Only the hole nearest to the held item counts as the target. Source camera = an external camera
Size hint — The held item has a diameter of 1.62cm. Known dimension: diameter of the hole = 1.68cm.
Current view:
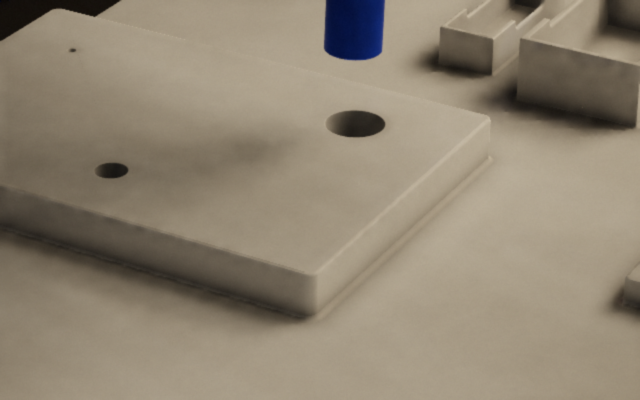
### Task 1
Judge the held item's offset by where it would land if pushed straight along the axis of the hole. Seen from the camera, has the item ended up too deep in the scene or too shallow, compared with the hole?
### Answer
Too shallow

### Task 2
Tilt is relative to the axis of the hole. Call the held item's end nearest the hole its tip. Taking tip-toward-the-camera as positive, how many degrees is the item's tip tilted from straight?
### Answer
3.8 degrees

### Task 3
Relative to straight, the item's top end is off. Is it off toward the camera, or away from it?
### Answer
away

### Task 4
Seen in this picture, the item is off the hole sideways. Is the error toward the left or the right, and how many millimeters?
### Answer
Toward the left, 1 mm
